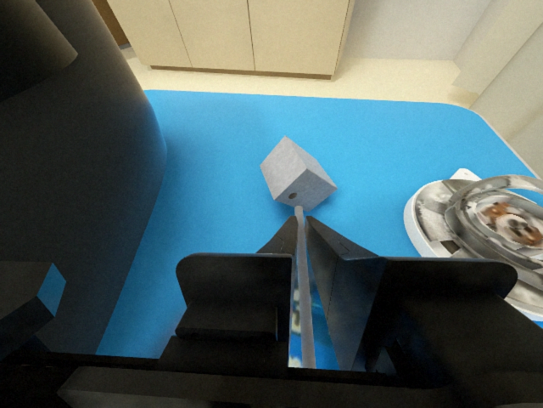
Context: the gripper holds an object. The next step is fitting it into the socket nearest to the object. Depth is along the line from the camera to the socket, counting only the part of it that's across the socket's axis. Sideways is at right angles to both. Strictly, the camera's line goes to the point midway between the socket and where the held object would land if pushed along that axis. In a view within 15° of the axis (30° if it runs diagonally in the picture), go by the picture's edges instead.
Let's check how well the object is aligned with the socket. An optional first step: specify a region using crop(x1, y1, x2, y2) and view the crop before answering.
crop(250, 160, 350, 260)
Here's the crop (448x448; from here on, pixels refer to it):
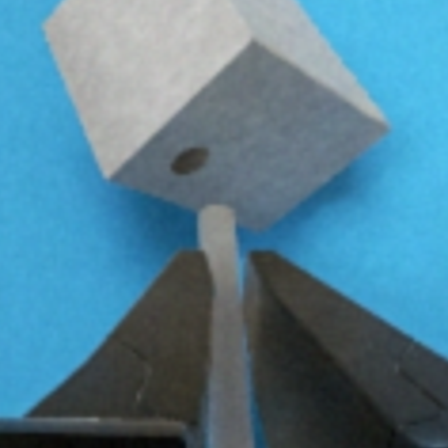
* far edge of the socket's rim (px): [195, 171]
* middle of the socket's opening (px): [190, 161]

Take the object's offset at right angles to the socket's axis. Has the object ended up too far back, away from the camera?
Yes
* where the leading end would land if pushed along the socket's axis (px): [195, 173]
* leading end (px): [215, 213]
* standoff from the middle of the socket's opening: 8.9 mm
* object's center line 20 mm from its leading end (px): [223, 322]
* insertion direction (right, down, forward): [-0.30, -0.76, 0.58]

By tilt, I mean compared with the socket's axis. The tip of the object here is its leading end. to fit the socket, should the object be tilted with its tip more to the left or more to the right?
left
